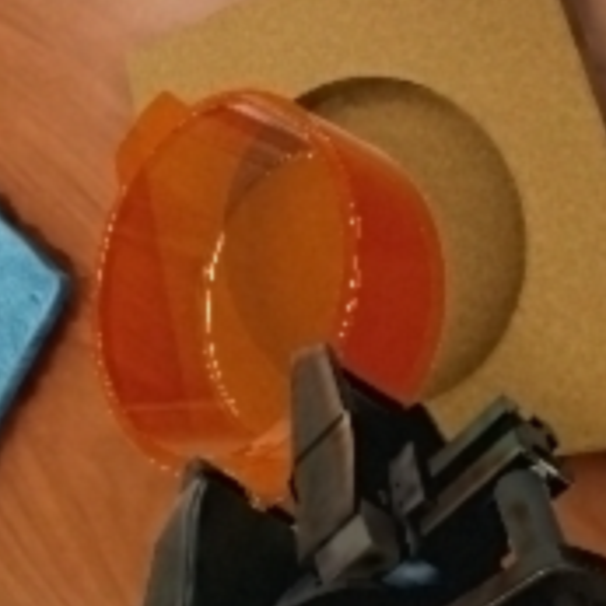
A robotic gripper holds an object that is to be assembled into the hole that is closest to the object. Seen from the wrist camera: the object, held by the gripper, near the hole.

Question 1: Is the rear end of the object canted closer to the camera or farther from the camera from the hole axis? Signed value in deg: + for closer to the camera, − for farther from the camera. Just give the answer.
-13
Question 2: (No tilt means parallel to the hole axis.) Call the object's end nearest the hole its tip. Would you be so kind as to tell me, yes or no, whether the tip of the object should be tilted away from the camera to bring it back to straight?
Yes
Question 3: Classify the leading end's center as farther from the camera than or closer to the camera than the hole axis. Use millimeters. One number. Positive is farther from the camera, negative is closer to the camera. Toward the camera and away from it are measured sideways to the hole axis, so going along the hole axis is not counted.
7.0
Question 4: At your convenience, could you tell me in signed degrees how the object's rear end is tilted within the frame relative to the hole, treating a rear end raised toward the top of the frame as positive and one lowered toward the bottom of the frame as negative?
+10°
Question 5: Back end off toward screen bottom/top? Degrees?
Toward screen top, 10°
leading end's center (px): (312,295)
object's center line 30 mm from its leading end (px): (228,275)
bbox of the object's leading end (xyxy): [204, 142, 450, 465]
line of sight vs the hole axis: 26°
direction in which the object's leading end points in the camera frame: [0.73, 0.29, 0.62]
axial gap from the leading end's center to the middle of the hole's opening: 13.1 mm
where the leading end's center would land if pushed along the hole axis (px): (335,293)
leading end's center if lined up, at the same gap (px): (335,236)
